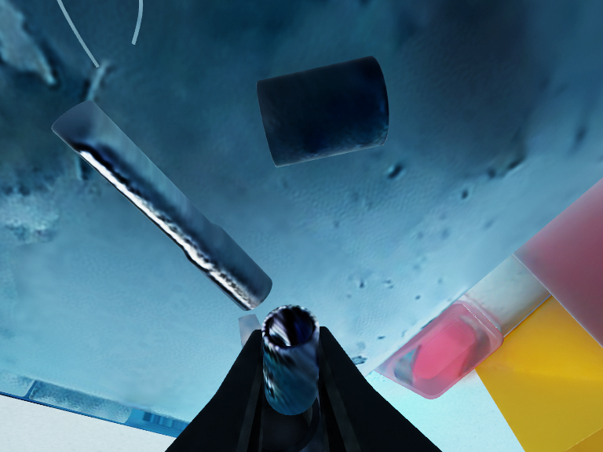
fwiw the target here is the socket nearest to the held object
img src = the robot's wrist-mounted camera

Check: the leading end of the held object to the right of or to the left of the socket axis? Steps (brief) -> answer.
Leading end at (291, 387), socket at (276, 410)
Gap along the axis ≈ 3.0 mm
Pushed straight in, it lands at (291, 393)
Its miss has a component of 15.3 px to the right
Scale that way ≈ 2.98 px/mm
Offset = 15.3 / 2.98 = 5.1 mm
Final answer: Right
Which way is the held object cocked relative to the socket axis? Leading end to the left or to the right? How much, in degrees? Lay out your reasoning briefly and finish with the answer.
Leading end at (291, 387)
30 mm back along its center line: (290, 331)
If it were straight, that would be at (290, 325)
The difference has a component of 0.2 px to the left
At about 3.44 px/mm, that's 0.2 / 3.44 = 0.1 mm
Its rear end leans asin(0.1 / 30) = 0° that way
Final answer: 0°
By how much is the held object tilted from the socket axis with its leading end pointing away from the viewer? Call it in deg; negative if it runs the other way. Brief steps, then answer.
If it were straight, the held object would be seen about 33° from end-on
It's seen about 29° from end-on
Its rear end leans 33 - 29 = 4° toward the viewer, so its leading end points away from the viewer
Final answer: +4
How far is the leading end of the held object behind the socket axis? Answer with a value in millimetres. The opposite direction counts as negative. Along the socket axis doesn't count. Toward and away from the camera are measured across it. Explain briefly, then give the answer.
Leading end at (291, 387), socket at (276, 410)
Gap along the axis ≈ 3.0 mm
Pushed straight in, it lands at (291, 393)
Its miss has a component of 16.4 px away from the viewer
Scale that way ≈ 2.9 px/mm
Offset = 16.4 / 2.9 = 5.7 mm
Final answer: +5.7
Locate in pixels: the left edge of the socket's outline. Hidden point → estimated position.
(240, 413)
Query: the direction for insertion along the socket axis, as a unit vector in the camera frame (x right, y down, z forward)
[-0.01, 0.87, 0.50]
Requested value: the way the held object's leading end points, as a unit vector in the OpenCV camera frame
[-0.01, 0.83, 0.56]
